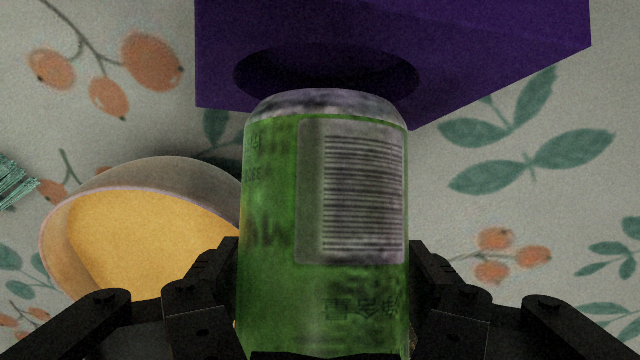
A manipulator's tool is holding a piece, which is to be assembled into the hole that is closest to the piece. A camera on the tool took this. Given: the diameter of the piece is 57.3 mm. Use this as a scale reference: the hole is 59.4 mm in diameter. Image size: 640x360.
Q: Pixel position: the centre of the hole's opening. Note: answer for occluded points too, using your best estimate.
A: (325, 84)
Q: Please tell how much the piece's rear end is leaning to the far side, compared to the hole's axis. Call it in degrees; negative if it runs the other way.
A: 0.1
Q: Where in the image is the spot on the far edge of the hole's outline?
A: (325, 111)
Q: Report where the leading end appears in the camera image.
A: (326, 111)
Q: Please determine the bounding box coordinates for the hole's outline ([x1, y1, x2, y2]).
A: [232, 42, 419, 111]
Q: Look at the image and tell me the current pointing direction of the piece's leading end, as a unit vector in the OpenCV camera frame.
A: [0.02, -0.99, 0.13]
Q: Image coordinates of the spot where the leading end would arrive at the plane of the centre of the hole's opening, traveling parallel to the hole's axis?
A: (326, 99)
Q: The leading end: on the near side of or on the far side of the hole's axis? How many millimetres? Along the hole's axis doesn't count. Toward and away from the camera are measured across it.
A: far side, 15.1 mm
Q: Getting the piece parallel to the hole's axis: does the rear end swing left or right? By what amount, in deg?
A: left, 0.5°
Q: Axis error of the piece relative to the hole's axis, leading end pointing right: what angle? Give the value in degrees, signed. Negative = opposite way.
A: -0.5
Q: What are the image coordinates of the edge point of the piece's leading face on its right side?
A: (396, 112)
